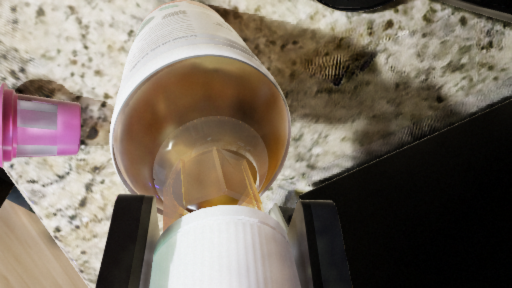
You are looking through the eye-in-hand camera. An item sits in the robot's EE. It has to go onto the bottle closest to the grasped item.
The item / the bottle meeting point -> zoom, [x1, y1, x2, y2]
[100, 48, 340, 288]
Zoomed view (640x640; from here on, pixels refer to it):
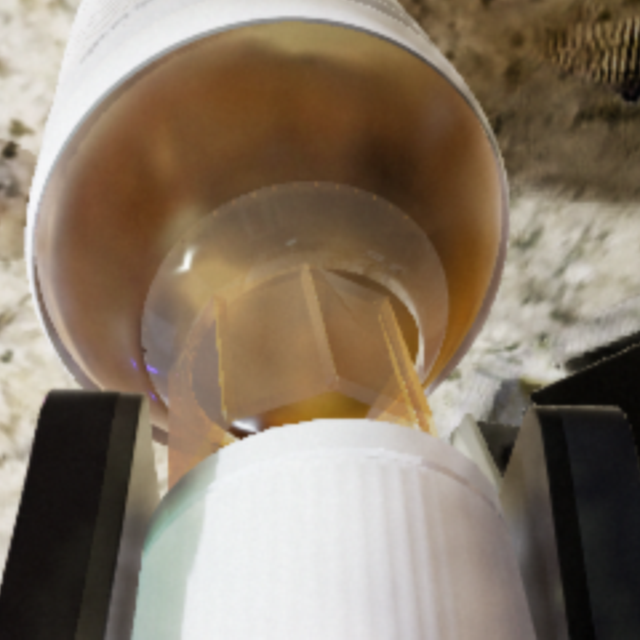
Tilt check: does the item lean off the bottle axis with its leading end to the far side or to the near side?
near side
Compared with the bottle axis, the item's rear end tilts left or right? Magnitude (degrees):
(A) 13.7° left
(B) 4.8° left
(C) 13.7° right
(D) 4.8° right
B
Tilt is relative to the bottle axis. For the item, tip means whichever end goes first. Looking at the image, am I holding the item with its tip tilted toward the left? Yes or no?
No
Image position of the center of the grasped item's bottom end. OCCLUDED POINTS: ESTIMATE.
x=327, y=555
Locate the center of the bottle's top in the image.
x=317, y=500
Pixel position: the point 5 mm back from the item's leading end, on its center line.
x=332, y=604
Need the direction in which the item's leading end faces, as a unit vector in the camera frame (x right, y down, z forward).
[-0.14, -0.56, 0.82]
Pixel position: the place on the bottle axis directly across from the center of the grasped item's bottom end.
x=328, y=556
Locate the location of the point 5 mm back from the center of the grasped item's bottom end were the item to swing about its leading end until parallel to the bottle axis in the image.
x=336, y=597
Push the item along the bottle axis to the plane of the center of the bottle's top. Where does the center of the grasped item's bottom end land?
x=316, y=499
